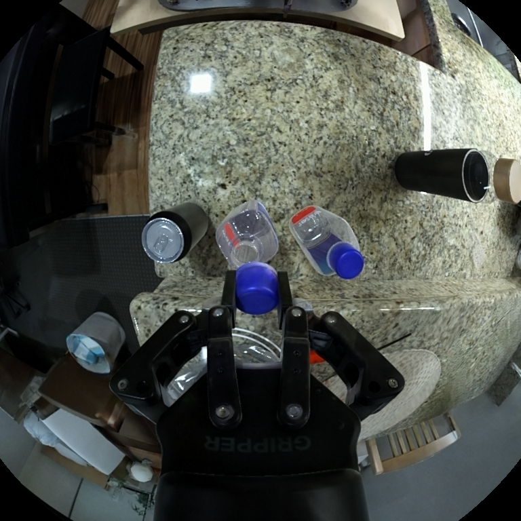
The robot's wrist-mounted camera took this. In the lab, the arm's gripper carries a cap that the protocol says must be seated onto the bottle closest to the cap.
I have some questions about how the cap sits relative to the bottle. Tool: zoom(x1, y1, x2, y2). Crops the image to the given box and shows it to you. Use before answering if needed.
zoom(190, 220, 290, 320)
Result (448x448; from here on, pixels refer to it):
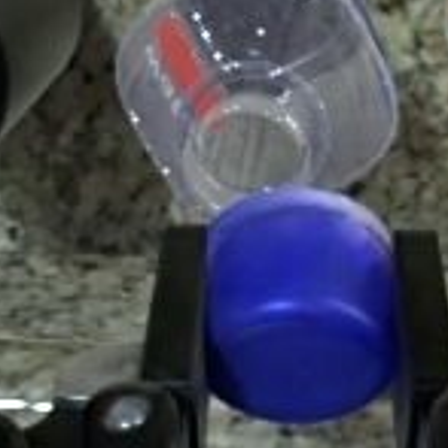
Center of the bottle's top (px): [246, 166]
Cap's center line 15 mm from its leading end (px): [297, 330]
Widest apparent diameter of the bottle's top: 131 px
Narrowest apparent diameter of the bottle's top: 120 px
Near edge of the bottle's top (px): [250, 103]
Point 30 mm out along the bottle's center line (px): [238, 226]
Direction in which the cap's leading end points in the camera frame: [-0.02, -0.67, 0.74]
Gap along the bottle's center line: 39.2 mm
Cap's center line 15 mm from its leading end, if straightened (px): [296, 300]
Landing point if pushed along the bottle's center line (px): [296, 173]
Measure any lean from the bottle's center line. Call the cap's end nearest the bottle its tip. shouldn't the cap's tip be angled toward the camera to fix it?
no
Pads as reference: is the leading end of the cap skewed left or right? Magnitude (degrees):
0.2° right
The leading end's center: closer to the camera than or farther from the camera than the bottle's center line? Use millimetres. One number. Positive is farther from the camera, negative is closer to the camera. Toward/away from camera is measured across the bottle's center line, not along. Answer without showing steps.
0.7
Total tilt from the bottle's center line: 22.0°
